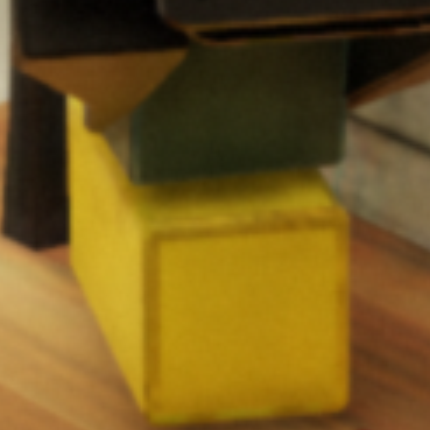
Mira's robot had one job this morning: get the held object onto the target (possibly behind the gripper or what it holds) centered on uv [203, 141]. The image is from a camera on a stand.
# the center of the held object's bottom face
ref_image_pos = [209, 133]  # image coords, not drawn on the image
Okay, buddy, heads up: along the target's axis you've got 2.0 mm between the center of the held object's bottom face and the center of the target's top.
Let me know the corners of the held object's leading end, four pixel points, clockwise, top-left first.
[75, 99], [285, 78], [347, 167], [130, 191]
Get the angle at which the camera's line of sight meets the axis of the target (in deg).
70.2
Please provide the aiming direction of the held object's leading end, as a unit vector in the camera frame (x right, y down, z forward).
[0.00, 0.87, 0.49]
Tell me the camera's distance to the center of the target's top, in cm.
74.3 cm
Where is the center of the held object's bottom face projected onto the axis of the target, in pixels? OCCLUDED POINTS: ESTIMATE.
[203, 128]
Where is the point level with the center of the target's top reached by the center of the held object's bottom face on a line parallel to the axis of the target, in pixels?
[209, 146]
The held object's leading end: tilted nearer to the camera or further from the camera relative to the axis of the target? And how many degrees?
5.6° further
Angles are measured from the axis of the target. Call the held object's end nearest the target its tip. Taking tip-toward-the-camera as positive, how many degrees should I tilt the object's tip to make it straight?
5.6 degrees
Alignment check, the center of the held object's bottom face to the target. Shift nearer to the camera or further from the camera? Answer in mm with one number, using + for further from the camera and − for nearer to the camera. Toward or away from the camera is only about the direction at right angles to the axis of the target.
2.1
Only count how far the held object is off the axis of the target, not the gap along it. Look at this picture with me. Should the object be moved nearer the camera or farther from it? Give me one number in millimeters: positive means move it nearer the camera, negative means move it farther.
-2.1 mm
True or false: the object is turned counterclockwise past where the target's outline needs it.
True
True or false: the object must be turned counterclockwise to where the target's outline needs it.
False
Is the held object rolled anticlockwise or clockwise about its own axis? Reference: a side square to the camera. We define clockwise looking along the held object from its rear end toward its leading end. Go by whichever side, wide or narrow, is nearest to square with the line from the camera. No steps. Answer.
Anticlockwise
